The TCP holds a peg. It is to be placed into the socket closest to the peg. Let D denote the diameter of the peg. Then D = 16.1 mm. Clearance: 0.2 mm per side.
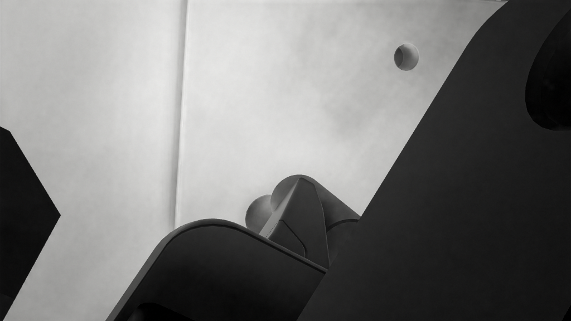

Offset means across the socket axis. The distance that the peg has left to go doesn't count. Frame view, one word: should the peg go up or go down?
down

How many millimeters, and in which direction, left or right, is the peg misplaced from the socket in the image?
2.0 mm, right
